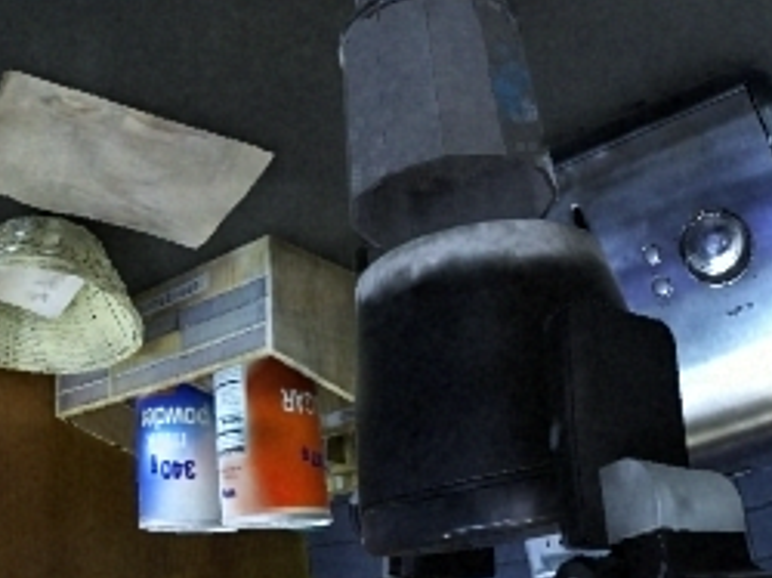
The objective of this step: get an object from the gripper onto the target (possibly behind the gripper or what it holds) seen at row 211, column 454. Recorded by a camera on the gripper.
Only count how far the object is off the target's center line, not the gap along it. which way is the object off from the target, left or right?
right

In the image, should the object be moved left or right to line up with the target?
Left

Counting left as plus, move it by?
3.3 mm

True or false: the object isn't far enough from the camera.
True

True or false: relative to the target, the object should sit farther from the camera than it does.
True
